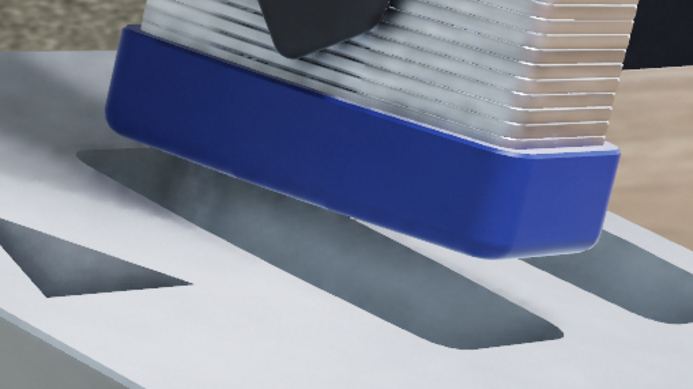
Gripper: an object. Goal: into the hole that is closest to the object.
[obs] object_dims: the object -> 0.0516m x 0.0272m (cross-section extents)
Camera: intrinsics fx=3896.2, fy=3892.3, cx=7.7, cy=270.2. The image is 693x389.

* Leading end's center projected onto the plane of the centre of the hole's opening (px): [326, 242]
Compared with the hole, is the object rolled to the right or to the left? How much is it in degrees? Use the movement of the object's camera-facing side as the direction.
Right, 1.1 degrees
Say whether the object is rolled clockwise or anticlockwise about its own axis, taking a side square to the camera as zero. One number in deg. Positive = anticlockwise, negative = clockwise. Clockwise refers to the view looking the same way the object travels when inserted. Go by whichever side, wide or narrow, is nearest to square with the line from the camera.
-30.9
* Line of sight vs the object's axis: 79.9 degrees
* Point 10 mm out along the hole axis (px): [346, 155]
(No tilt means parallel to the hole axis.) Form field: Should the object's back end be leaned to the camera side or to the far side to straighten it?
The back end should be leaned 3.7° to the camera side.
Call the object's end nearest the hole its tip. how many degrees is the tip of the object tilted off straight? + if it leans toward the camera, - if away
+3.7°
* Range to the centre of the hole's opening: 41.4 cm
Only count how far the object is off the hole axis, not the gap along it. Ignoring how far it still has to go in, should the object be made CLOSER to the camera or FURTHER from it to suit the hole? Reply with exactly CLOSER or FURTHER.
CLOSER
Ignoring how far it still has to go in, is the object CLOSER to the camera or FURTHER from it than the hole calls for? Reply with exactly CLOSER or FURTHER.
FURTHER
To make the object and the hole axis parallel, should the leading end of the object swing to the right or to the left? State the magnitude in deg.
Left, 5.5 degrees
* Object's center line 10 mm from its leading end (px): [365, 100]
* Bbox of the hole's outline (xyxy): [53, 145, 584, 353]
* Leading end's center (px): [344, 191]
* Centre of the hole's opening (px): [316, 242]
